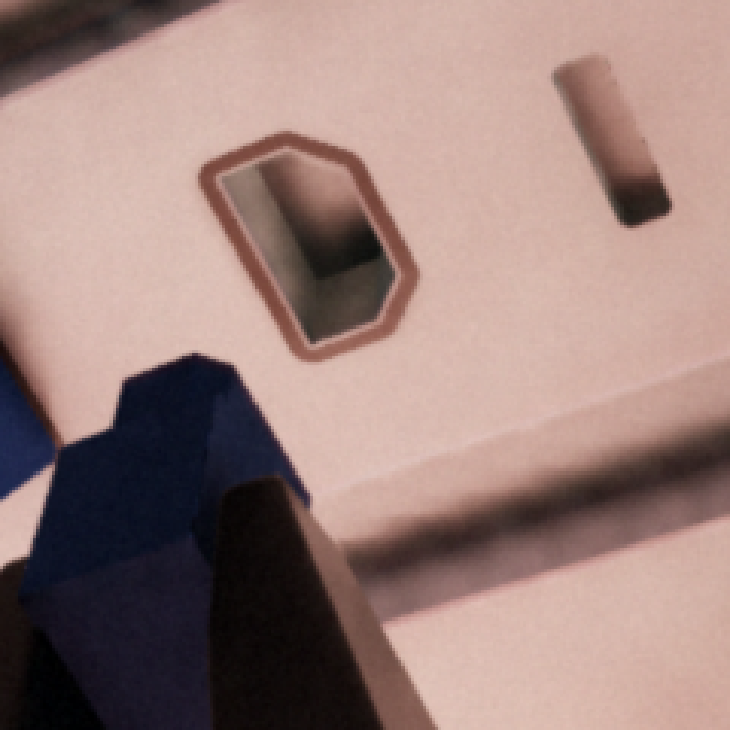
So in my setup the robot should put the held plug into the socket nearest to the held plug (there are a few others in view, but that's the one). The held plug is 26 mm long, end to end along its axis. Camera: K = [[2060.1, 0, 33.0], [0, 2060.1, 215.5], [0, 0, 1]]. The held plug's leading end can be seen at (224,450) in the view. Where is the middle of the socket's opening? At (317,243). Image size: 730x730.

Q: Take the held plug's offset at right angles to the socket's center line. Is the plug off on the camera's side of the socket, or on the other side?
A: the camera's side
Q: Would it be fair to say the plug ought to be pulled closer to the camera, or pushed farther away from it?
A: pushed
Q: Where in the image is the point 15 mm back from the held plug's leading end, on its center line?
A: (202,580)
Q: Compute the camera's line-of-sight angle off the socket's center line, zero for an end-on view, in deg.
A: 29
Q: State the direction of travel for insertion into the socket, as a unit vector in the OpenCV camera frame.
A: [0.17, -0.46, 0.87]
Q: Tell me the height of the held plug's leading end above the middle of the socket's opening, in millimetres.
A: 39
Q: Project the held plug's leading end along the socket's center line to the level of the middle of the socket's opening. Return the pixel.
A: (262,204)
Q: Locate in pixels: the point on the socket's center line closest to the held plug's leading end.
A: (291,496)
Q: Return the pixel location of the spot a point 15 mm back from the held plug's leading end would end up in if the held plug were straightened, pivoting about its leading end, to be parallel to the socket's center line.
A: (204,577)
